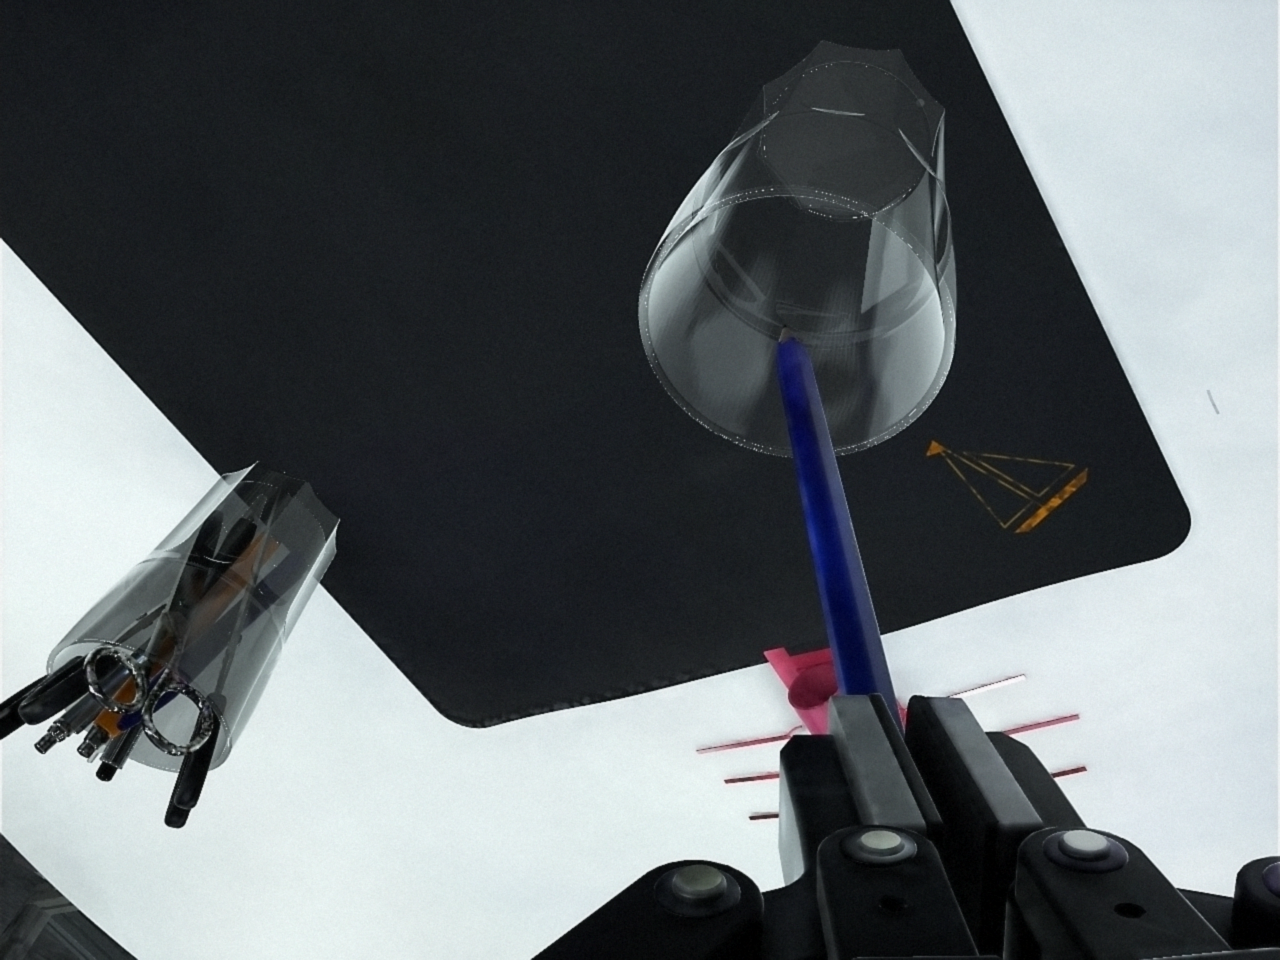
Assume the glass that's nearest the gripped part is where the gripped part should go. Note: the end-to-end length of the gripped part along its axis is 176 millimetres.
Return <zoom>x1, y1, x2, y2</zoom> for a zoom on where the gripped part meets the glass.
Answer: <zoom>520, 70, 1090, 640</zoom>
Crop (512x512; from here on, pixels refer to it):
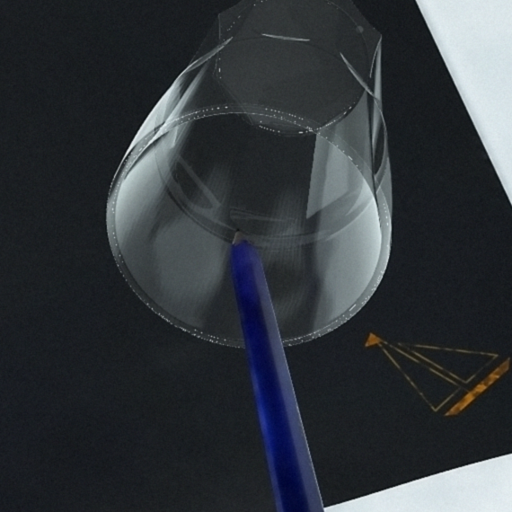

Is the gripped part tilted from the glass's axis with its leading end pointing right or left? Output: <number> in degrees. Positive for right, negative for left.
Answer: -11

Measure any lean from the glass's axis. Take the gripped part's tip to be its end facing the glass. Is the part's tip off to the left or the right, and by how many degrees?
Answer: The left, 11°

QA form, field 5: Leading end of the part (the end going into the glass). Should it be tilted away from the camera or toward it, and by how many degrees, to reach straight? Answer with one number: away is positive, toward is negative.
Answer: -12°

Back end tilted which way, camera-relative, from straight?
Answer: Toward the camera.

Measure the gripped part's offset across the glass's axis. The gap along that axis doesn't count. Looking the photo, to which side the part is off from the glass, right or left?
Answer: Left

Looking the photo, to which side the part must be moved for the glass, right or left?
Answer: Right

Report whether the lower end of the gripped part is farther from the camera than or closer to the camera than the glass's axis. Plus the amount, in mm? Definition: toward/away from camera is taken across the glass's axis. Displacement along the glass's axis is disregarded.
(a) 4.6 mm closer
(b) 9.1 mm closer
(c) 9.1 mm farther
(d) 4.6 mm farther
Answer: a

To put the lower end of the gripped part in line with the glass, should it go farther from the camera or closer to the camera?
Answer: Farther
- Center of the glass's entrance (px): [244, 236]
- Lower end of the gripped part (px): [237, 229]
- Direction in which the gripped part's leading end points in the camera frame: [0.01, -0.50, 0.87]
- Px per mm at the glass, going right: 3.7
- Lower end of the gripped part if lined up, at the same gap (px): [241, 245]
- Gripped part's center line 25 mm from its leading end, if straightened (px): [222, 282]
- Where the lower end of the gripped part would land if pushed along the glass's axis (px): [240, 221]
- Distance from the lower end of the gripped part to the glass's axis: 5.1 mm
